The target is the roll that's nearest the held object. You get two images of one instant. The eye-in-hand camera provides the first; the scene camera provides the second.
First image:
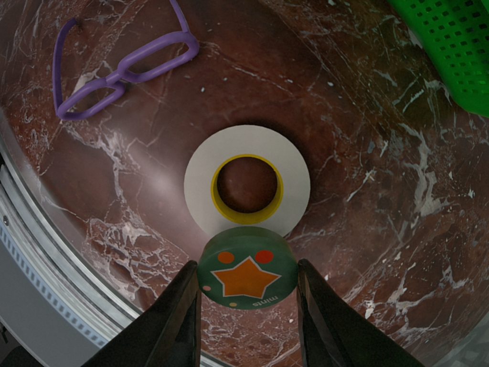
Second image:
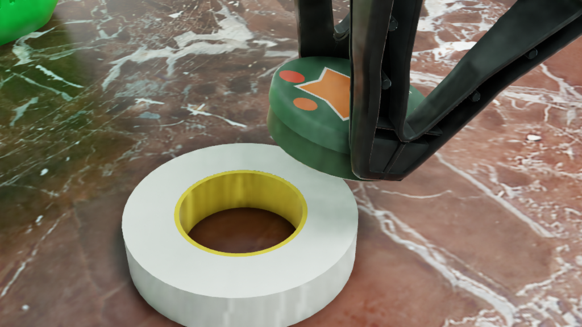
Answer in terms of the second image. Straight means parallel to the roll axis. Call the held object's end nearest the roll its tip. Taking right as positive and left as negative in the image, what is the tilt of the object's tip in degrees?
-12°
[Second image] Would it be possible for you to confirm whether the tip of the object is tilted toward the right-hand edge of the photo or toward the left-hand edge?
It is tilted toward the left-hand edge.
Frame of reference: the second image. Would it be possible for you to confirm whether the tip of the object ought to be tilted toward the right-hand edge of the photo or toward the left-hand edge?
It ought to be tilted toward the right-hand edge.
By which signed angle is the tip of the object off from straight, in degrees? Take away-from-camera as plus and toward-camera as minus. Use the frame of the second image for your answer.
-4°
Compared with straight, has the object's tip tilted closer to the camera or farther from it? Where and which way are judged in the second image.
Closer to the camera.
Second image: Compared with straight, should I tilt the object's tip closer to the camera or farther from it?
Farther from the camera.
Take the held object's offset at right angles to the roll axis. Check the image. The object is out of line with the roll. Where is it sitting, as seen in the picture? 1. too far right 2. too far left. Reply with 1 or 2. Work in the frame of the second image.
1
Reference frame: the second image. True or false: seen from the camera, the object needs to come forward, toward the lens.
True
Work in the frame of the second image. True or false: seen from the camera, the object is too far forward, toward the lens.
False
